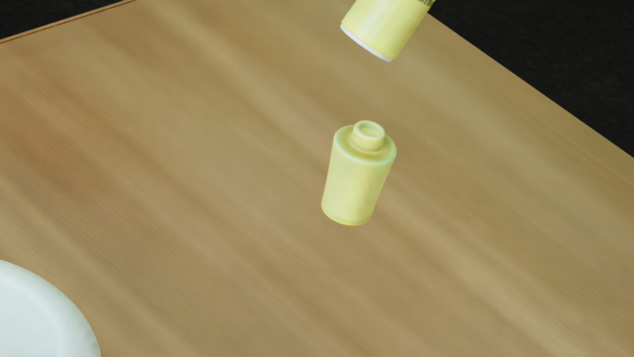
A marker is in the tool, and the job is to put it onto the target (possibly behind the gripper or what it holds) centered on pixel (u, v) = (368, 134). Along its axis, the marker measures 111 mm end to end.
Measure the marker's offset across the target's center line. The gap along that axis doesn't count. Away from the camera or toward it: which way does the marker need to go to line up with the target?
toward
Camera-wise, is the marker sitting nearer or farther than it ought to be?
farther
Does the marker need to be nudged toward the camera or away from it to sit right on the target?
Toward it
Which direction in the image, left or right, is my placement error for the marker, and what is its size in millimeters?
Left, 8.0 mm
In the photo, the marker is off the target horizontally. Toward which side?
The left side
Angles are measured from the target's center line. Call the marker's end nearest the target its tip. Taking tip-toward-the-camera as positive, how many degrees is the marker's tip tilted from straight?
24 degrees
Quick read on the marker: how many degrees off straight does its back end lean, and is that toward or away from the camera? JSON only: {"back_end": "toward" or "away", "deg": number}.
{"back_end": "away", "deg": 24}
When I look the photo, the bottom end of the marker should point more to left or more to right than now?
right
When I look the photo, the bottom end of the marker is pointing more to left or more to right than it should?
left
